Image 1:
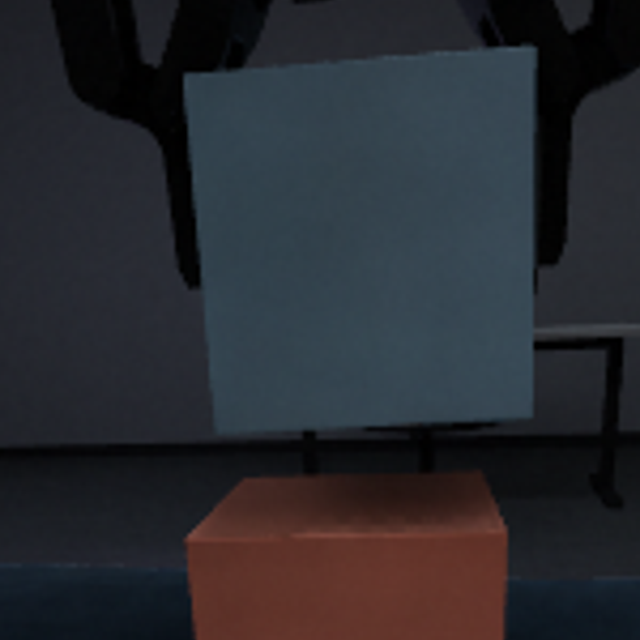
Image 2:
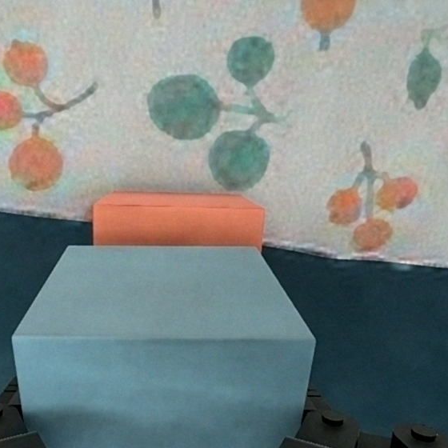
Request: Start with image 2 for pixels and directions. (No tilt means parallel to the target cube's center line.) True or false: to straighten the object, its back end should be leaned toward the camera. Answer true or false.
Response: true

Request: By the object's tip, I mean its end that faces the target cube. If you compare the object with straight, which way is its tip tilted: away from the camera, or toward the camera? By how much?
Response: Toward the camera, 7 degrees

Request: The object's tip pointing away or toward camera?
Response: toward

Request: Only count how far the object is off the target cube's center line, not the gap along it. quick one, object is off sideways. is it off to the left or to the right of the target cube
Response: to the left

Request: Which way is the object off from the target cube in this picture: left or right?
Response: left

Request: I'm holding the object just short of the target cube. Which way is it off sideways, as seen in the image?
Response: Left.

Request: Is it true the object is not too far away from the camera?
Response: No
